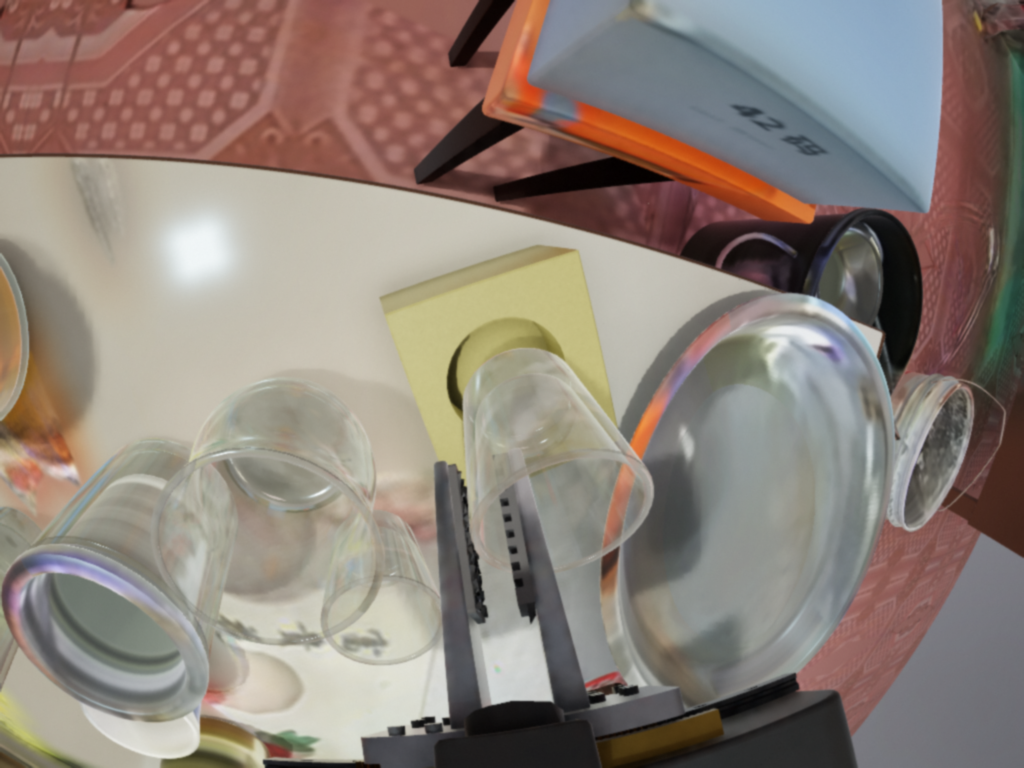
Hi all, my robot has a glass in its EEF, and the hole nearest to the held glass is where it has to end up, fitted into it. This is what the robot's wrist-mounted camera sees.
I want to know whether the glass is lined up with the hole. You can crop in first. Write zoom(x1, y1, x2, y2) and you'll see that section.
zoom(350, 300, 660, 610)
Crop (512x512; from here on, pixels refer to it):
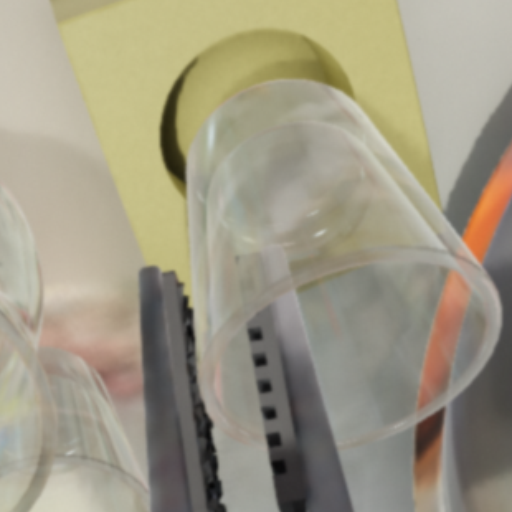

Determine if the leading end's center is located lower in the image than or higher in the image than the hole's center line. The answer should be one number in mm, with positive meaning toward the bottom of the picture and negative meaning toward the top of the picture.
3.5

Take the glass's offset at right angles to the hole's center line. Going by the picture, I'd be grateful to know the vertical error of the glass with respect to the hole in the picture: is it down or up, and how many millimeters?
Down, 3.5 mm

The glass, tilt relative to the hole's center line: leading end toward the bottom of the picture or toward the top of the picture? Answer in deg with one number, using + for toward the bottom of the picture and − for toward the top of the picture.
-18

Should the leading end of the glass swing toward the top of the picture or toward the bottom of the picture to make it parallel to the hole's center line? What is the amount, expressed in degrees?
18 deg down

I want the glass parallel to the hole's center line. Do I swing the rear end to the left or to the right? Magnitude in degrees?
4 deg right

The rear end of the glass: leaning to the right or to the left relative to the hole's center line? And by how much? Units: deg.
4 deg left
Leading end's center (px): (279, 156)
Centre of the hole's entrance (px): (261, 130)
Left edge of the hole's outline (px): (159, 139)
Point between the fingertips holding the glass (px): (218, 290)
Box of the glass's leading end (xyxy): [185, 75, 368, 226]
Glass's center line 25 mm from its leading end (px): (310, 239)
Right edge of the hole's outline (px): (357, 121)
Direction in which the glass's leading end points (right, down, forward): [-0.21, -0.58, 0.79]
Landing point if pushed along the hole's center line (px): (268, 145)
